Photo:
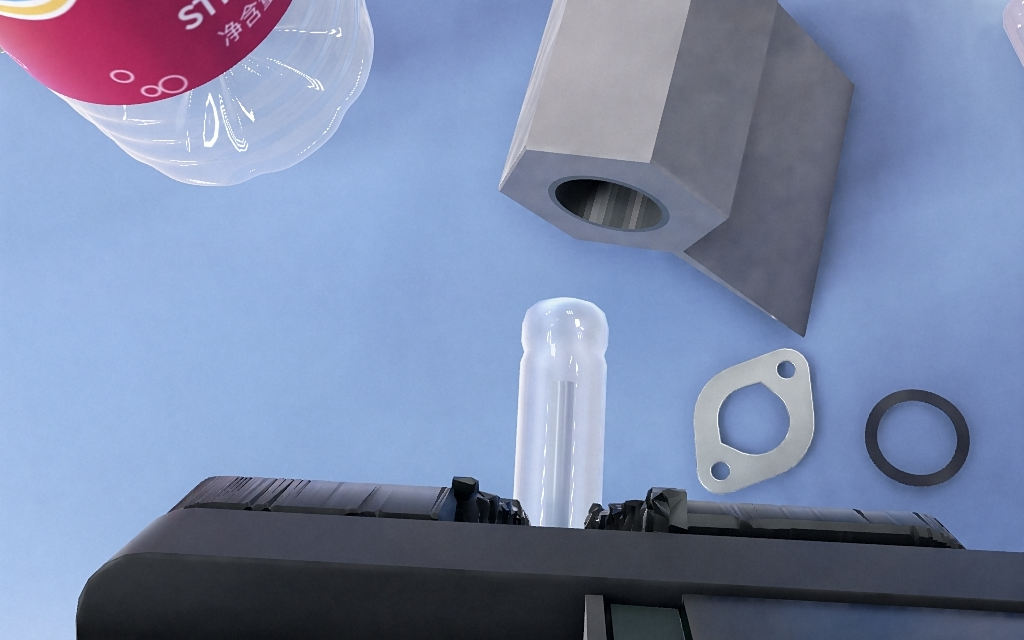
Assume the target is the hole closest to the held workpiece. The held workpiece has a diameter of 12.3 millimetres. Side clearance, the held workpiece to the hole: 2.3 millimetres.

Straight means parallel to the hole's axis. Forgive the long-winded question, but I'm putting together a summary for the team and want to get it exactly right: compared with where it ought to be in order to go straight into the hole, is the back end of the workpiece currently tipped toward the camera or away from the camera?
Away
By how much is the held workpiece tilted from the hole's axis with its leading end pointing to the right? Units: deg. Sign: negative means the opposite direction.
-12
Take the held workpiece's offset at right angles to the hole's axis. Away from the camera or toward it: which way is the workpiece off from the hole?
toward
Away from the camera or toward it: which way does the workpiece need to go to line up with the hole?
away
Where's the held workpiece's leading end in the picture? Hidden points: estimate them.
(566, 299)
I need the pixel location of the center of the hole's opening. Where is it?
(608, 205)
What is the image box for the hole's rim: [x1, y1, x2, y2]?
[555, 179, 662, 229]
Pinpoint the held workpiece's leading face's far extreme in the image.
(564, 305)
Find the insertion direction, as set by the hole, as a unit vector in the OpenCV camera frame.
[0.26, -0.93, 0.27]
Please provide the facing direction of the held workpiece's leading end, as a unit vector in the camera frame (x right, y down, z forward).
[0.05, -0.98, 0.17]
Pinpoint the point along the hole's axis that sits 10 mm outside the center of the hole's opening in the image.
(592, 263)
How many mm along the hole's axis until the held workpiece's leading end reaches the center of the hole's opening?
18.9 mm
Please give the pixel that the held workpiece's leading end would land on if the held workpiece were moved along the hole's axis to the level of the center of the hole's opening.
(597, 181)
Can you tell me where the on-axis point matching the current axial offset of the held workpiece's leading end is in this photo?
(578, 318)
